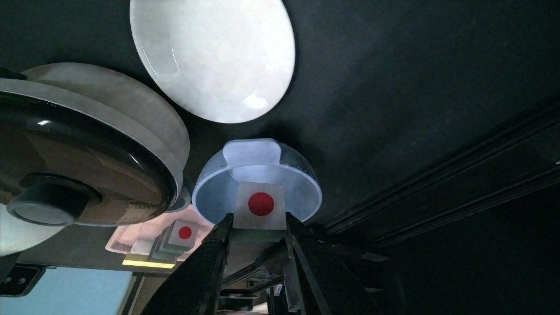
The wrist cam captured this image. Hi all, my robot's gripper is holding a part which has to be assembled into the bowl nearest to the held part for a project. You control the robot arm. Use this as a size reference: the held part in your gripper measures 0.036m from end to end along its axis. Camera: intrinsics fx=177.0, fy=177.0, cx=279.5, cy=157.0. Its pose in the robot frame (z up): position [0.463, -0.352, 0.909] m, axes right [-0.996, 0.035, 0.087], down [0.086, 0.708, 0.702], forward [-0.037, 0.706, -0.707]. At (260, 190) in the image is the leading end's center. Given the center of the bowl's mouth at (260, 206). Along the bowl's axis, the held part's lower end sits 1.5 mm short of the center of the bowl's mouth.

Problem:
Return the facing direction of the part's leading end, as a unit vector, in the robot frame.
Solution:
[-0.03, -0.02, -1.00]

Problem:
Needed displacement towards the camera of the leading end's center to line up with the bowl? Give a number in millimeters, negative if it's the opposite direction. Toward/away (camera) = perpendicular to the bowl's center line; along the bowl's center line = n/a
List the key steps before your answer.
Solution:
Leading end at (260, 190), bowl at (260, 206)
Gap along the axis ≈ 1.5 mm
Pushed straight in, it lands at (260, 189)
Its miss has a component of 17.7 px towards the camera
Scale that way ≈ 0.62 px/mm
Offset = 17.7 / 0.62 = 28.5 mm
Answer: -28.5

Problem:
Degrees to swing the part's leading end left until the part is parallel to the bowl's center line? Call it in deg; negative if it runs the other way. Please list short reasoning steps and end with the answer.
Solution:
Leading end at (260, 190)
30 mm back along its center line: (259, 226)
If it were straight, that would be at (260, 226)
The difference has a component of 1.2 px left
At about 1.43 px/mm, that's 1.2 / 1.43 = 0.8 mm
Its back end leans asin(0.8 / 30) = 2° that way, so its leading end points right
Answer: 2

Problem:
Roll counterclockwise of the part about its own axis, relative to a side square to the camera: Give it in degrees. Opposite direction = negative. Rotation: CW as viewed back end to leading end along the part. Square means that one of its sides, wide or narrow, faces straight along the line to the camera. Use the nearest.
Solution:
-7

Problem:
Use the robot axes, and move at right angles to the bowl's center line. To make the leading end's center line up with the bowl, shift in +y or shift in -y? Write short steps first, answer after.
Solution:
Move right ≈ 0.0 mm, along [-0.99, 0.11, 0.00]
Move away from the camera ≈ 28.5 mm, along [0.11, 0.99, 0.00]
y: 0.0 × 0.11 + 28.5 × 0.99 = 28.2 mm
Answer: +y

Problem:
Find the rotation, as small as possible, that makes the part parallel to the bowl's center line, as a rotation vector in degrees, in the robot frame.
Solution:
[1, -2, 0]

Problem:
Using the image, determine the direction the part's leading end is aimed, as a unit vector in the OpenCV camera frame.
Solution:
[-0.06, -0.72, 0.70]

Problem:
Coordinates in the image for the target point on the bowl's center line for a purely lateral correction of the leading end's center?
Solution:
(260, 208)
